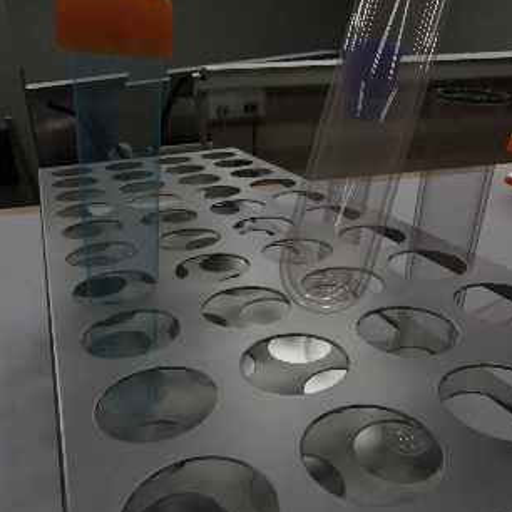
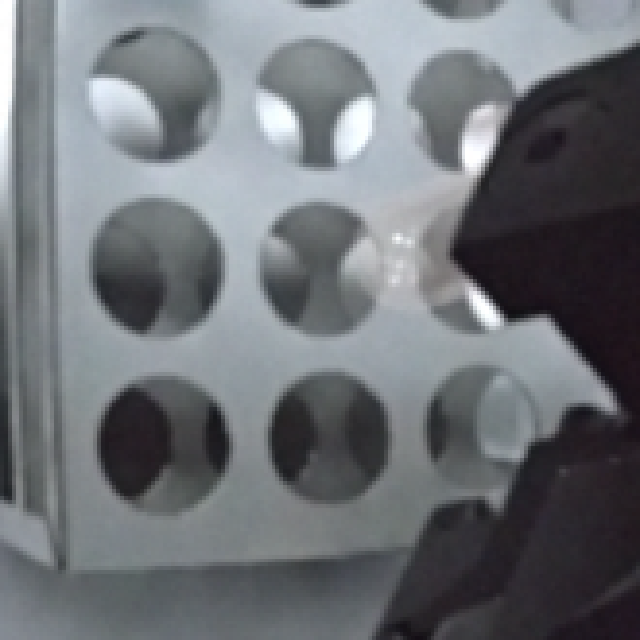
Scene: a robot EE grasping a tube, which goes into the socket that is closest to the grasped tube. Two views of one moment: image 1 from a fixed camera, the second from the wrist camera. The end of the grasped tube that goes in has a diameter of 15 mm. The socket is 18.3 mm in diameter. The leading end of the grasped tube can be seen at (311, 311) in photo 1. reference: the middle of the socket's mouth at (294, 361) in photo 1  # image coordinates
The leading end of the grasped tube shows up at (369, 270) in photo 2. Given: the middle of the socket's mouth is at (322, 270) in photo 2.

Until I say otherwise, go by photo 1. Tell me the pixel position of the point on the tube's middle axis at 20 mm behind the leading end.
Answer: (346, 194)
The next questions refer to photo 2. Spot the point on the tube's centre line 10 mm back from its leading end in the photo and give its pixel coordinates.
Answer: (426, 247)
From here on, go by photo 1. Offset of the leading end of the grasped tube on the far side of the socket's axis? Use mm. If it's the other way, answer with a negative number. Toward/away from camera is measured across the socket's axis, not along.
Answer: 0.7
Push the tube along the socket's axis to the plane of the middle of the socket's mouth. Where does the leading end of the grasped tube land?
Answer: (312, 359)
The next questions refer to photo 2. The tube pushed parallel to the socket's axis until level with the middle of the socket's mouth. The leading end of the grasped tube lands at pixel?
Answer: (343, 275)
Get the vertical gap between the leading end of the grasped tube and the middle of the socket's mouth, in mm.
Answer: 9.3
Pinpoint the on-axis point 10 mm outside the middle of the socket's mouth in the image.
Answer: (349, 263)
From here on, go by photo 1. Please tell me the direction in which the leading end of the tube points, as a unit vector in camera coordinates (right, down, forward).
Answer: [-0.28, 0.96, 0.04]
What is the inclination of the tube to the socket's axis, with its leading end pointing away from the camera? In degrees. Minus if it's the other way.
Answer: -23.8
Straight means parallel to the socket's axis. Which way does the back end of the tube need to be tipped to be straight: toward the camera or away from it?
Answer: The back end needs to be tipped toward the camera.
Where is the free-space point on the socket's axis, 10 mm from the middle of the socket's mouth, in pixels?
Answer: (292, 310)
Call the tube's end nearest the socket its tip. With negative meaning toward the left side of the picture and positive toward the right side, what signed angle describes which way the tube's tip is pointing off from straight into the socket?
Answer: -17.4°
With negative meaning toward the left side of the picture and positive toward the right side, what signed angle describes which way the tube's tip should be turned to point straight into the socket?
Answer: +17.4°
